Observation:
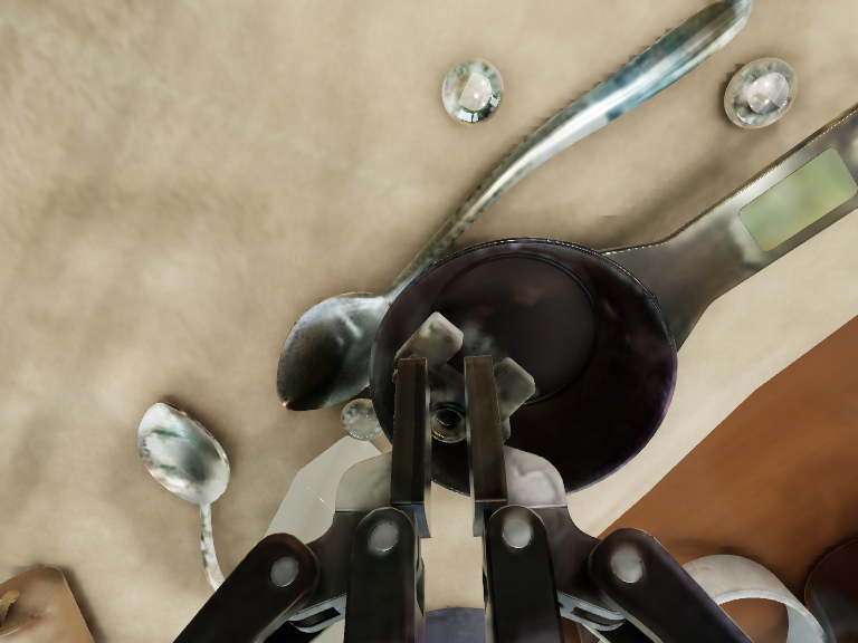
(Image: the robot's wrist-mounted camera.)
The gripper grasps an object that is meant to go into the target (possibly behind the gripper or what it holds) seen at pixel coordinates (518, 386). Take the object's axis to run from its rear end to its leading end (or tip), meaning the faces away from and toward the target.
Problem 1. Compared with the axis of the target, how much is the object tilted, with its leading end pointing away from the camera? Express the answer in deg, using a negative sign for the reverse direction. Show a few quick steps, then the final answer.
Leading end at (467, 370)
20 mm back along its center line: (464, 408)
If it were straight, that would be at (465, 408)
The difference has a component of 0.2 px away from the camera
At about 3.28 px/mm, that's 0.2 / 3.28 = 0.1 mm
Its rear end leans asin(0.1 / 20) = 0° that way
Answer: 0

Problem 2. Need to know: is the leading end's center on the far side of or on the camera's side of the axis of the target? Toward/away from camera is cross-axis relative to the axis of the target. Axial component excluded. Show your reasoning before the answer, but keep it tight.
Leading end at (467, 370), target at (518, 386)
Gap along the axis ≈ 0.6 mm
Pushed straight in, it lands at (467, 369)
Its miss has a component of 18.6 px towards the camera
Scale that way ≈ 2.93 px/mm
Offset = 18.6 / 2.93 = 6.3 mm
Answer: camera's side

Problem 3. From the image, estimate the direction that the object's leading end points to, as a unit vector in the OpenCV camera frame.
[0.11, -0.40, 0.91]

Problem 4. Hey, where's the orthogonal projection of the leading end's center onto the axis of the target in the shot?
(518, 387)
